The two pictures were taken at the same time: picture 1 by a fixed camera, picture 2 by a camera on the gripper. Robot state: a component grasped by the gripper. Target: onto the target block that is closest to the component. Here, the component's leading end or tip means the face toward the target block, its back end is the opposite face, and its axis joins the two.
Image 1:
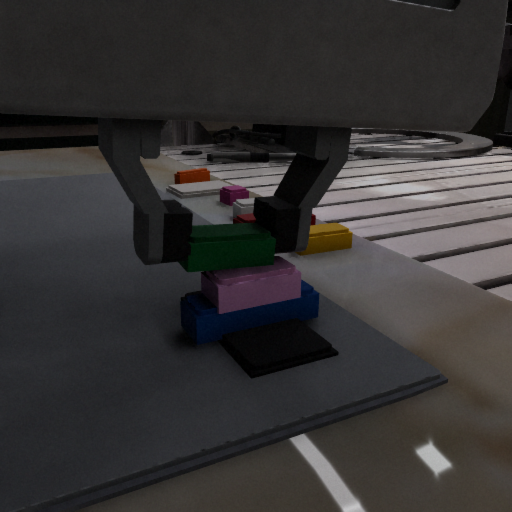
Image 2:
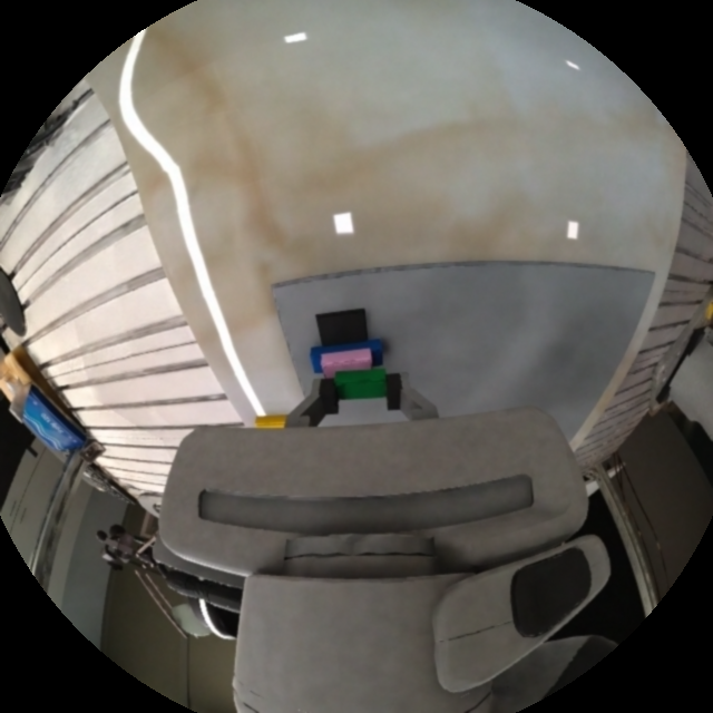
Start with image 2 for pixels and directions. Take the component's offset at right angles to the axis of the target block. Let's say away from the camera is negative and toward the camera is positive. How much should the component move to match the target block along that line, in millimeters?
+6.0 mm
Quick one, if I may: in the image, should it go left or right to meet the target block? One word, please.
left
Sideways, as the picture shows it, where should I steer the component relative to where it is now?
Further left
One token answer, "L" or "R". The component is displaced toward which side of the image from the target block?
R
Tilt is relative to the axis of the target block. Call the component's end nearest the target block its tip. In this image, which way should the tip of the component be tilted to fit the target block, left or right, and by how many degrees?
Left, 4 degrees
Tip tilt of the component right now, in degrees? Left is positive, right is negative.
-4°
